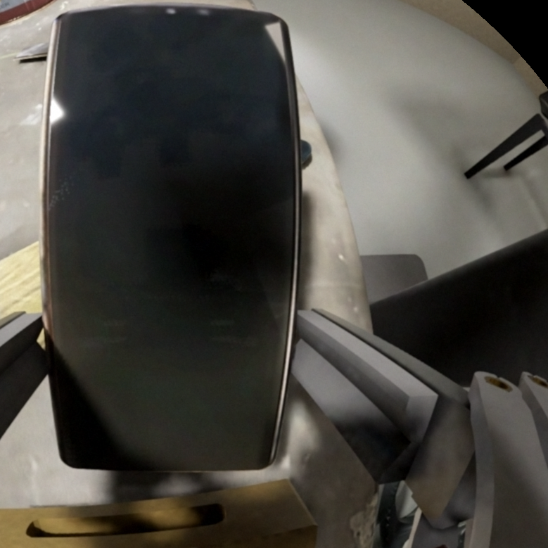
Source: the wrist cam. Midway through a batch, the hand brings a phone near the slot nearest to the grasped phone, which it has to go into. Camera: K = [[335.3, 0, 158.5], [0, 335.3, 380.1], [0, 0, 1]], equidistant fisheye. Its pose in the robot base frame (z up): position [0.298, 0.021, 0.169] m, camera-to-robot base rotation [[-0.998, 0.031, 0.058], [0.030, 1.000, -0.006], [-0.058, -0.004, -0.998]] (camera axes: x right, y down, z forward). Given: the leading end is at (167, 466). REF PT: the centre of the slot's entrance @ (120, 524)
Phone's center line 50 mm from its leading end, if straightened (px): (144, 326)
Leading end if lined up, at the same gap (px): (107, 476)
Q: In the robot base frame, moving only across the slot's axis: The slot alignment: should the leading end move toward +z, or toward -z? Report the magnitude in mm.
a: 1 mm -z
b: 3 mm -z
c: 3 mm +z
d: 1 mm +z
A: c
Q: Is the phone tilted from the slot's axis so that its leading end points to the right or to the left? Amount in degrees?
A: Left, 8°
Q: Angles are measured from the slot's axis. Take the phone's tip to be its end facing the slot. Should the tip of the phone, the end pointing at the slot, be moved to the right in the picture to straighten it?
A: Yes
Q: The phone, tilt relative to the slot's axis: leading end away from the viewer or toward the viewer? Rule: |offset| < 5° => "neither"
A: Away
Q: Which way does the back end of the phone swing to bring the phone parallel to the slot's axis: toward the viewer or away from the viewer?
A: Away
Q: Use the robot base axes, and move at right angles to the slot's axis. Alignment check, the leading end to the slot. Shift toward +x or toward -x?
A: +x
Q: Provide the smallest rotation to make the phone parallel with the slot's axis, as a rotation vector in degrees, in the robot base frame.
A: [7, 3, 9]
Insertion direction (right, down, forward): [0.16, 0.96, 0.22]
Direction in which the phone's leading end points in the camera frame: [0.00, 0.94, 0.35]
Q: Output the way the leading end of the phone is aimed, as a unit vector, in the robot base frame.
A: [0.05, 0.93, -0.35]
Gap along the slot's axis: 22 mm
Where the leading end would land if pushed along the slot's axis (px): (176, 514)
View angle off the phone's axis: 55°
